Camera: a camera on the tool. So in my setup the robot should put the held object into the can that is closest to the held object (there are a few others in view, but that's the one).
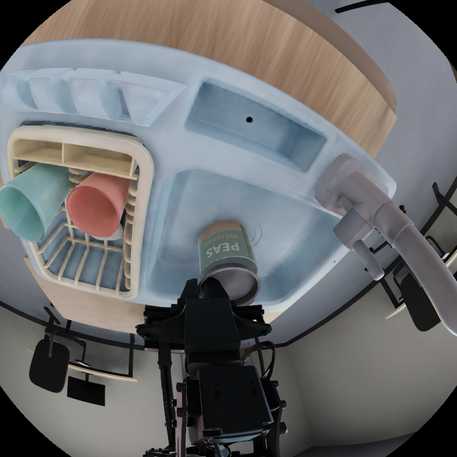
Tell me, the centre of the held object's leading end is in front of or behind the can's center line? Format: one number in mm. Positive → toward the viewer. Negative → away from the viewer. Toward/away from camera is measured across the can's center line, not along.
-5.4

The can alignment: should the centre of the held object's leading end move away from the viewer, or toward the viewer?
toward

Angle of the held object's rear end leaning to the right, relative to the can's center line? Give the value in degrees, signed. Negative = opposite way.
0

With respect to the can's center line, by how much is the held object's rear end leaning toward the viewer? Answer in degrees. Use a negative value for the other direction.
11
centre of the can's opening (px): (229, 275)
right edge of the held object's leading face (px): (255, 278)
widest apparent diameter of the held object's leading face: 55 px
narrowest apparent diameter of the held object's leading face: 37 px
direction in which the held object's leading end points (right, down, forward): [-0.13, -0.51, 0.85]
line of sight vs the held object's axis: 48 degrees
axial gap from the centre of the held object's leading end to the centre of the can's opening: 6.7 mm
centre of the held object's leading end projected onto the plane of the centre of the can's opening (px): (227, 278)
